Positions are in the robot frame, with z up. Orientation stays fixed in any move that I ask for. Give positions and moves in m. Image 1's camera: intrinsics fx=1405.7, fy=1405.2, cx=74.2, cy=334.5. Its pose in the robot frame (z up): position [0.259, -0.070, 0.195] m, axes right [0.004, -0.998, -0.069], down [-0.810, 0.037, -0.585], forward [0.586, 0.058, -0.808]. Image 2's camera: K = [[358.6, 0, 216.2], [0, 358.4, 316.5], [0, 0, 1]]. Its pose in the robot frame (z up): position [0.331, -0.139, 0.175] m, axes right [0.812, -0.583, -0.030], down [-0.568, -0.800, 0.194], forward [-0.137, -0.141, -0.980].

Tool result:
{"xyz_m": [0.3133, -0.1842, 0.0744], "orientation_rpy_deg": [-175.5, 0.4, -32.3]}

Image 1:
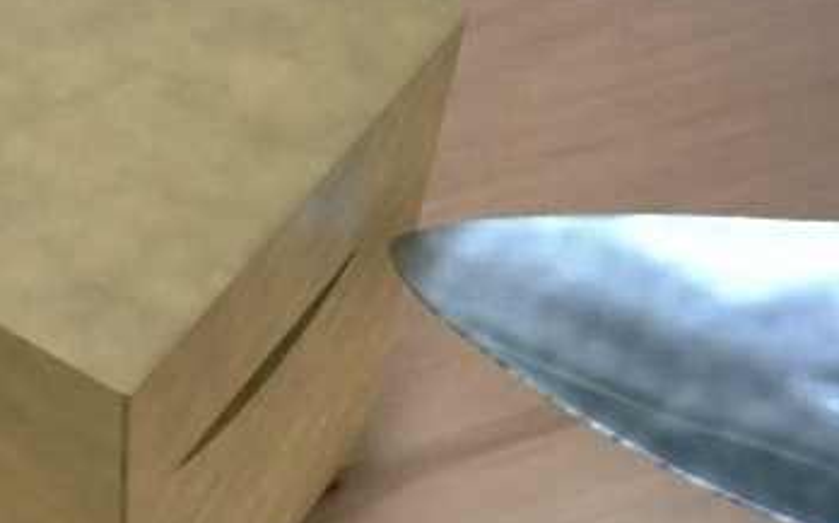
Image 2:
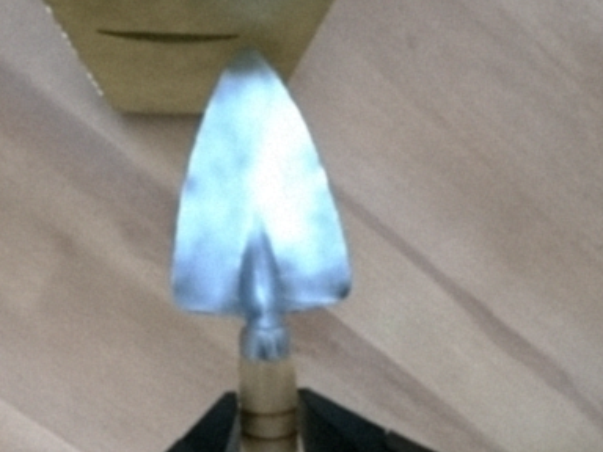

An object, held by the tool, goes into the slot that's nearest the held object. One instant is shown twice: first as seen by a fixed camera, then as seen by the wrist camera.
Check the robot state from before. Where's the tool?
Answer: [0.3133, -0.1842, 0.0744]
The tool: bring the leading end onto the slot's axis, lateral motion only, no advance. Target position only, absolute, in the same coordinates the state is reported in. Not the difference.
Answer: [0.2954, -0.1713, 0.0727]
